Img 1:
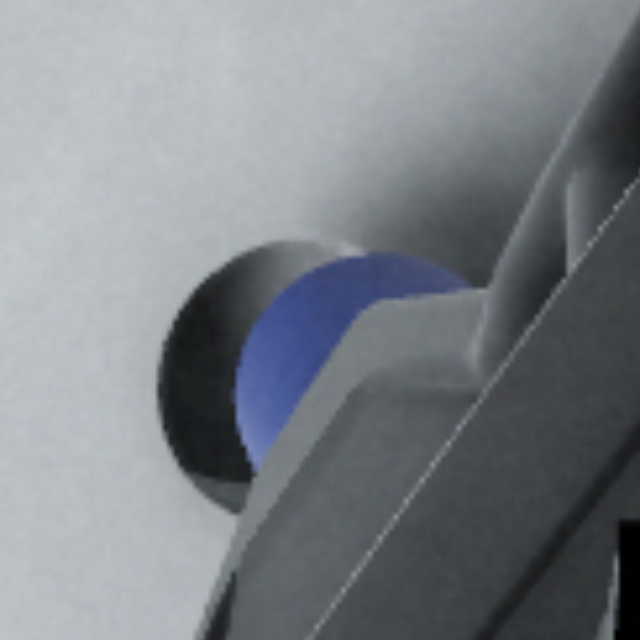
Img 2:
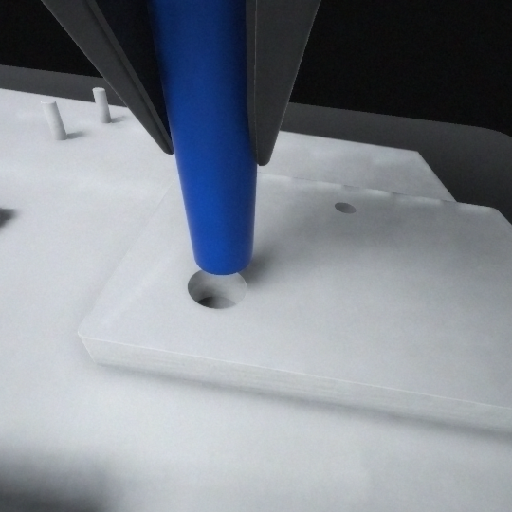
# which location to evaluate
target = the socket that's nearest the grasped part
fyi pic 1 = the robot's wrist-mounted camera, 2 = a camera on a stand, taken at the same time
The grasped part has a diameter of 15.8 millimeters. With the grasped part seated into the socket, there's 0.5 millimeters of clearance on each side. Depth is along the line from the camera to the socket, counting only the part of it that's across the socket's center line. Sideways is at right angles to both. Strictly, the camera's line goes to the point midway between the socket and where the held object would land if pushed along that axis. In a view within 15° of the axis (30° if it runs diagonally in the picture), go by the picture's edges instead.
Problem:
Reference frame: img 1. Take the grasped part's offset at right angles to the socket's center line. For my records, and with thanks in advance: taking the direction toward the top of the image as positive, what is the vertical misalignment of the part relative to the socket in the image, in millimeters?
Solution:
+1.9 mm
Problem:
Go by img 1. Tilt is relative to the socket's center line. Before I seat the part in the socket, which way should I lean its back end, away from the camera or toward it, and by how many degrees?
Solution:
Away from the camera, by 3 degrees.
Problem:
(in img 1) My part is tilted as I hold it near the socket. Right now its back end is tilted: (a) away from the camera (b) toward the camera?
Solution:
b
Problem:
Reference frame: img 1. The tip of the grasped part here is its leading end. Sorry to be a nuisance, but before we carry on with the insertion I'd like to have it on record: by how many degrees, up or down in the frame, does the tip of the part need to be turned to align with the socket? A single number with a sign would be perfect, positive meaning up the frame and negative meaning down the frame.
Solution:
-8°
